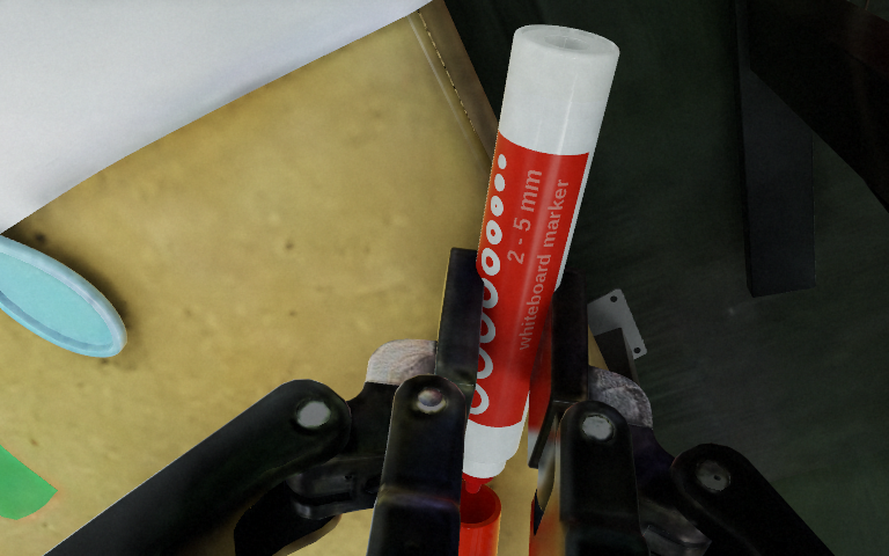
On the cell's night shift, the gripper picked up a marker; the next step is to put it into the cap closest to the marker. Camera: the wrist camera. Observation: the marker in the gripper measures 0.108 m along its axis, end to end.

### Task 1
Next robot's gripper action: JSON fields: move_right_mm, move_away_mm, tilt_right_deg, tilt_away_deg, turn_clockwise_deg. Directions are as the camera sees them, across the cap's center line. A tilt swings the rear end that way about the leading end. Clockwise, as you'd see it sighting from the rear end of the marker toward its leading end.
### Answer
{"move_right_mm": -0.6, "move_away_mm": 2.2, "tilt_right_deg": -4, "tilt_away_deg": 2, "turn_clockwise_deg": 0}
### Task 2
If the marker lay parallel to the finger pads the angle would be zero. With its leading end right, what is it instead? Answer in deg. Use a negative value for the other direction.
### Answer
0
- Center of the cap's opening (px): [468, 502]
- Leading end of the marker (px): [472, 488]
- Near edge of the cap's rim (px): [465, 523]
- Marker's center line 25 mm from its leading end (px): [489, 409]
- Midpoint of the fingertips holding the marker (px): [511, 291]
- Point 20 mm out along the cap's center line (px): [475, 440]
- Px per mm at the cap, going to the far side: 2.9
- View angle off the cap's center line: 46 degrees
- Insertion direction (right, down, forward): [-0.07, 0.87, 0.48]
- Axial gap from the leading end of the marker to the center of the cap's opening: 6.9 mm
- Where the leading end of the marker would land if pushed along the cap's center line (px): [469, 509]
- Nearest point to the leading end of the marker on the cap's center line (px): [470, 481]
